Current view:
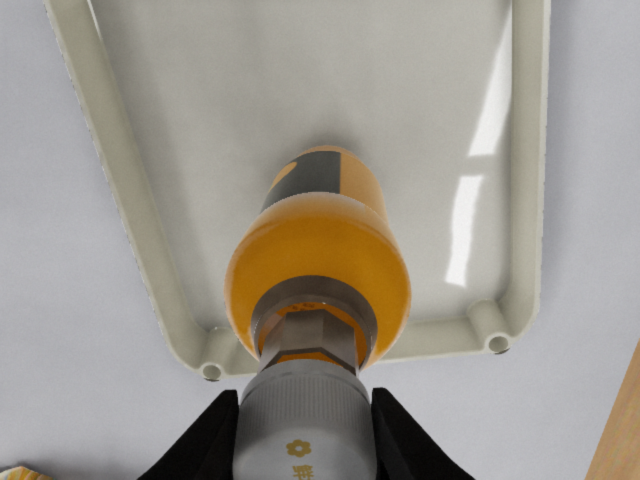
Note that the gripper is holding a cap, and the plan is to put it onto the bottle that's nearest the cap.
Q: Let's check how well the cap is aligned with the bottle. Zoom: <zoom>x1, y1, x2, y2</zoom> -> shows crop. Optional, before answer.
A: <zoom>190, 260, 410, 480</zoom>
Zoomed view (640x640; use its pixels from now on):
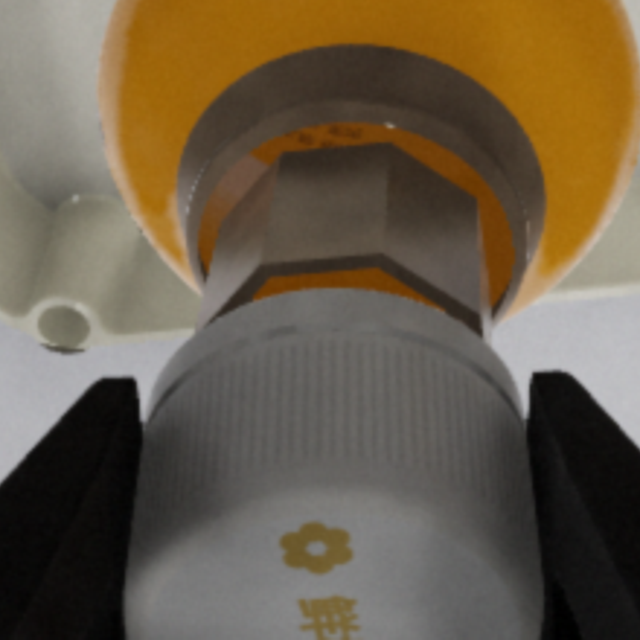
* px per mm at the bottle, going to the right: 12.0
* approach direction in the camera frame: [0.05, -0.43, 0.90]
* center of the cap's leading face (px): [335, 430]
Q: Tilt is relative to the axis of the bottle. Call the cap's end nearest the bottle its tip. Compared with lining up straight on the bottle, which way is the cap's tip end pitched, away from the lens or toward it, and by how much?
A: Toward the lens, 2°
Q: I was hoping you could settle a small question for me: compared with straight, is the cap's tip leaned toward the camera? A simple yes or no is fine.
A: Yes
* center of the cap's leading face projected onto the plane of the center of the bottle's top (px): [338, 400]
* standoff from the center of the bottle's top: 0.0035 m
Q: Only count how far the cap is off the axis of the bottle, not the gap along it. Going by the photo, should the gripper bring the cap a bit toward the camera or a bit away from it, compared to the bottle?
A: A bit toward the camera, 2.9 mm.
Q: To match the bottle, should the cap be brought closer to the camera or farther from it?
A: Closer
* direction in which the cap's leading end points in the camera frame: [-0.02, -0.47, 0.88]
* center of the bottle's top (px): [344, 374]
